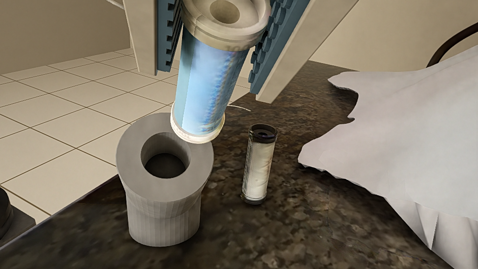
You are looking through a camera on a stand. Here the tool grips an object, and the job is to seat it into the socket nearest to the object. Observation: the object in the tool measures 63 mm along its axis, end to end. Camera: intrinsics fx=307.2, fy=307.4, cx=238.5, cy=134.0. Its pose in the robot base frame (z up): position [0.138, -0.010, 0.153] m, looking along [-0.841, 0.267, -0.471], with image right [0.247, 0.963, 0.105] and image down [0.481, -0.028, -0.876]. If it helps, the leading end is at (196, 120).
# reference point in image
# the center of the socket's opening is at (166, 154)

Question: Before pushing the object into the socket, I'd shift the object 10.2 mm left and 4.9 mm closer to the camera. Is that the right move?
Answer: Yes. It's already straight, so go ahead.
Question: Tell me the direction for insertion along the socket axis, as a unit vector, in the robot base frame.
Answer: [-0.61, 0.00, -0.79]
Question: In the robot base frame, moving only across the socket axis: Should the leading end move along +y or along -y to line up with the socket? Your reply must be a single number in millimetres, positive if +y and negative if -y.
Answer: -11.0
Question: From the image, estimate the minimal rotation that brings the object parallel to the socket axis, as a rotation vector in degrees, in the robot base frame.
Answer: [0, 0, 0]
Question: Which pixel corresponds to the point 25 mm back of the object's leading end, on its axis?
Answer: (205, 85)
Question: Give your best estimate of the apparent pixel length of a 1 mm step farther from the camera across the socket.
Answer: 2.0
